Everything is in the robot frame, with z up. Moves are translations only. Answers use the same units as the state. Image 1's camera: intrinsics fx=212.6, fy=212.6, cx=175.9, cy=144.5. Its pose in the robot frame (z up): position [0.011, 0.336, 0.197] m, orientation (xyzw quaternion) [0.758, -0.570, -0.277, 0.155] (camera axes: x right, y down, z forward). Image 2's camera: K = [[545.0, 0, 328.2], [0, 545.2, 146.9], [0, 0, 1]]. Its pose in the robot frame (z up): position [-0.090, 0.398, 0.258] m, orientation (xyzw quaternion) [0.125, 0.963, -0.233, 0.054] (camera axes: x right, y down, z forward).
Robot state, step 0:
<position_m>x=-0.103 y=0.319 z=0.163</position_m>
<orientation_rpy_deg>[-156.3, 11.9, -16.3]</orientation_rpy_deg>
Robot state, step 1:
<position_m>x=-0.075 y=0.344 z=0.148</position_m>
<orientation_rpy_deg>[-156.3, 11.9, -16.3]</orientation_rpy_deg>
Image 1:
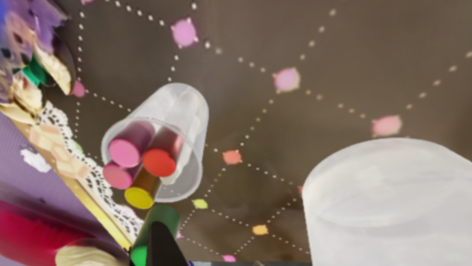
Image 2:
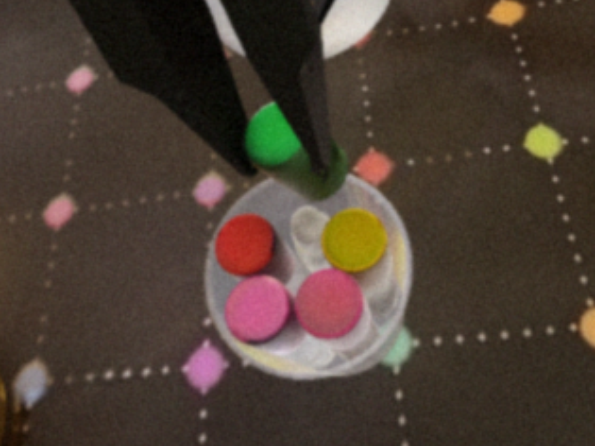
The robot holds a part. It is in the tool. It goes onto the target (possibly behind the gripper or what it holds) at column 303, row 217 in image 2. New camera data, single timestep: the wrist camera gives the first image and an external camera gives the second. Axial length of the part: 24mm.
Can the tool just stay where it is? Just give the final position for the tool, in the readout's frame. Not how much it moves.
x=-0.075 y=0.344 z=0.148

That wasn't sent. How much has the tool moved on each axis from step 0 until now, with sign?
x=0.028 y=0.025 z=-0.015
